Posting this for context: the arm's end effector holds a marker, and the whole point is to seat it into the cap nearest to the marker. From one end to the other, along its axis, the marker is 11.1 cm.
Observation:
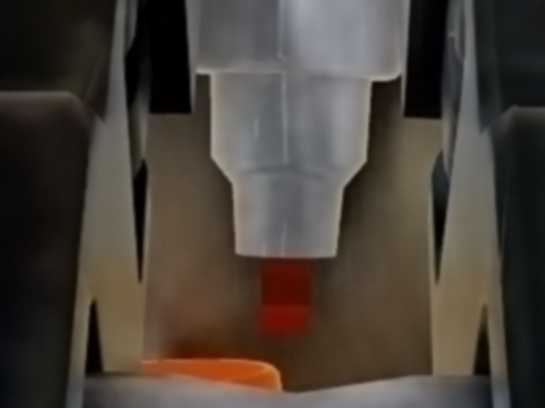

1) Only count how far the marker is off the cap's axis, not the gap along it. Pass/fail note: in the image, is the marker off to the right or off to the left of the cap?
Off to the right
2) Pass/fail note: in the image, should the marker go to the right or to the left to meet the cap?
To the left
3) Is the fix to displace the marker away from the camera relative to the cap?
No
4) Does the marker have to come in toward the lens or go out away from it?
in
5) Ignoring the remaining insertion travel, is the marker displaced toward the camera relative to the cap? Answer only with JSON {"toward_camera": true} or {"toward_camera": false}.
{"toward_camera": false}
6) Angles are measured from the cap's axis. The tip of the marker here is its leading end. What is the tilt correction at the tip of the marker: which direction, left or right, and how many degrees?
Right, 3°
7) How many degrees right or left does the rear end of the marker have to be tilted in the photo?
3° left.
